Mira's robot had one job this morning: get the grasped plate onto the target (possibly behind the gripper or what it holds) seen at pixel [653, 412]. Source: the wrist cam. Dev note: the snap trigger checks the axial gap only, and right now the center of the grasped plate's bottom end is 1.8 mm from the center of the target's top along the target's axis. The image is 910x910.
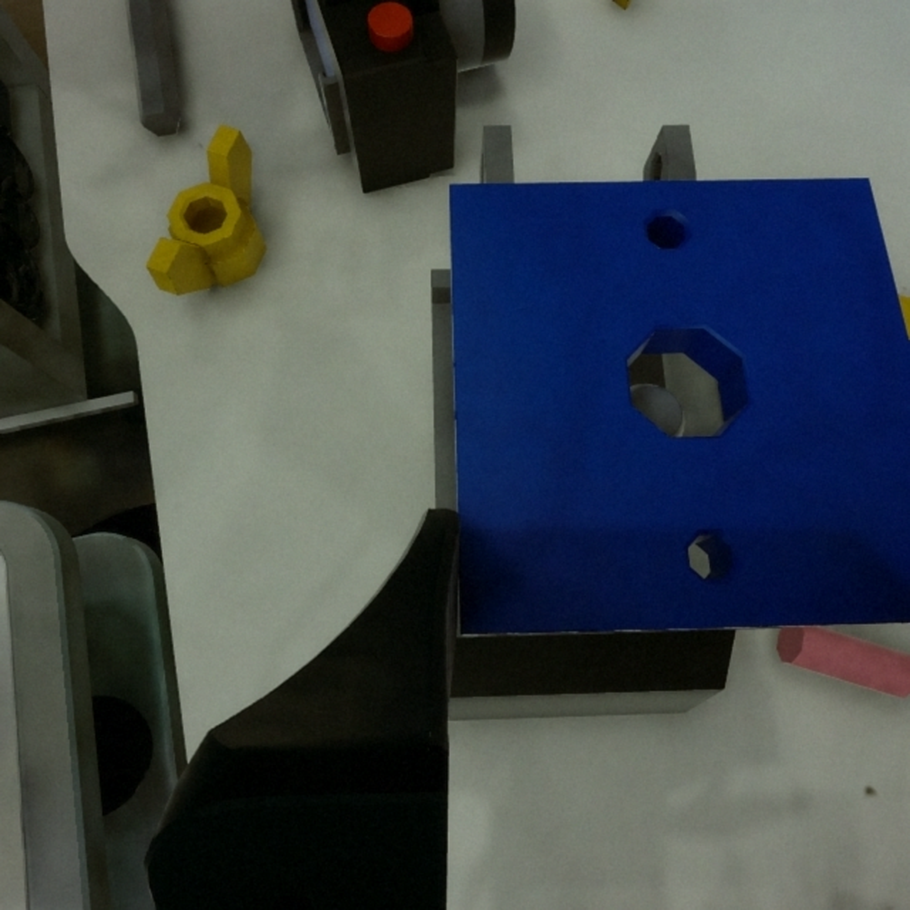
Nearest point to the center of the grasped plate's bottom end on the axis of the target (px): [656, 409]

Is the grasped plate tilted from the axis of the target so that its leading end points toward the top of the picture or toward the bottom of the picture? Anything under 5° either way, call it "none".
none
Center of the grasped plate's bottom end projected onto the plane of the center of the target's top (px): [664, 406]
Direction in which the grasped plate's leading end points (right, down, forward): [-0.01, 0.28, 0.96]

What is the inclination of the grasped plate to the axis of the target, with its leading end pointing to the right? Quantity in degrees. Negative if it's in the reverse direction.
0.9

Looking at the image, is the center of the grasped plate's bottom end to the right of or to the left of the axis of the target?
Right
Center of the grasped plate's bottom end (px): [667, 403]
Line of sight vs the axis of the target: 26.4°

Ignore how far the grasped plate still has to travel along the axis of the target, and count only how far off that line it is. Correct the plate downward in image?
Yes

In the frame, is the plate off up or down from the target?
up
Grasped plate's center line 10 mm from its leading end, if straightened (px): [685, 385]
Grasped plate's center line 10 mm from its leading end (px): [684, 384]
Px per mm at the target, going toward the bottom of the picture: 4.6
